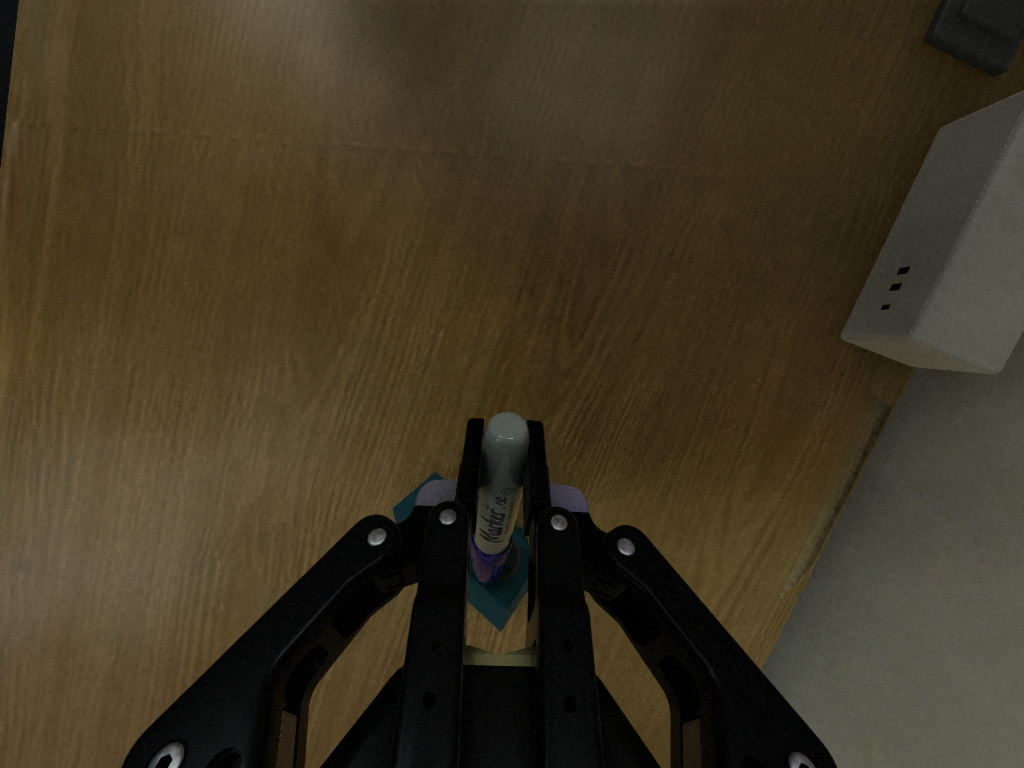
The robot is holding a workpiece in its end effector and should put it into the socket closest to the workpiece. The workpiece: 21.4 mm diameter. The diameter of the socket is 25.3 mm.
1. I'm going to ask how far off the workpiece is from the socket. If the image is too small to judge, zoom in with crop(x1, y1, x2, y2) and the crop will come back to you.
crop(400, 480, 590, 670)
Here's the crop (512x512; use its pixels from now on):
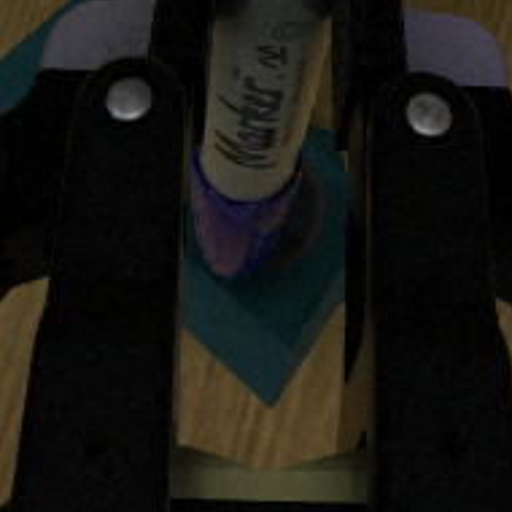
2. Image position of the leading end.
[235, 241]
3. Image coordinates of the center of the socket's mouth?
[265, 202]
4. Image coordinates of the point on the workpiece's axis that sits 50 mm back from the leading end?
[250, 136]
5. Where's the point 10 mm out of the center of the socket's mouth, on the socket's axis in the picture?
[269, 183]
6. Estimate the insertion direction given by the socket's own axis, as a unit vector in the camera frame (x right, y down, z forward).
[-0.11, 0.77, 0.63]
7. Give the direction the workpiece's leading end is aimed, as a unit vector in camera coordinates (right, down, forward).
[-0.10, 0.75, 0.65]
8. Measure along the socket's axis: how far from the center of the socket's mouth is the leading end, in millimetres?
8.7 mm
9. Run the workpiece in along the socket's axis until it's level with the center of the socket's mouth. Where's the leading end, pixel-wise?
[232, 257]
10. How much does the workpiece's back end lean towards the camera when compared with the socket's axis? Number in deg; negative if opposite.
2
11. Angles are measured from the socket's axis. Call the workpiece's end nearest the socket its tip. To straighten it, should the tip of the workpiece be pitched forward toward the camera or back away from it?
The tip should be pitched forward toward the camera.
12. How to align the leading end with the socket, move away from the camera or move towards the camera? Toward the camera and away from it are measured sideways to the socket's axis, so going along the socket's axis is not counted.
Away
